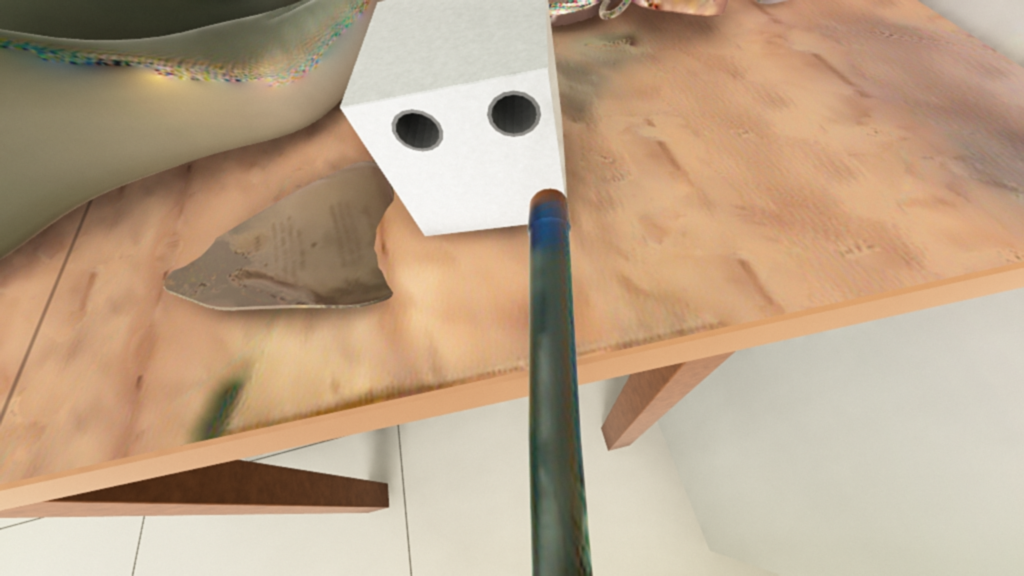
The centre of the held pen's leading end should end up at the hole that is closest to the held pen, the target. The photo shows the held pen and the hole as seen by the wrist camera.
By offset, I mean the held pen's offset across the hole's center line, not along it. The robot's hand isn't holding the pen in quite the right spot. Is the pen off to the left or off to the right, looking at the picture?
It's off to the right.

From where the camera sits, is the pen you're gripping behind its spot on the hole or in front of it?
In front

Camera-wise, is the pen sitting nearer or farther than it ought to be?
nearer

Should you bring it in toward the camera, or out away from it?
Out away from it
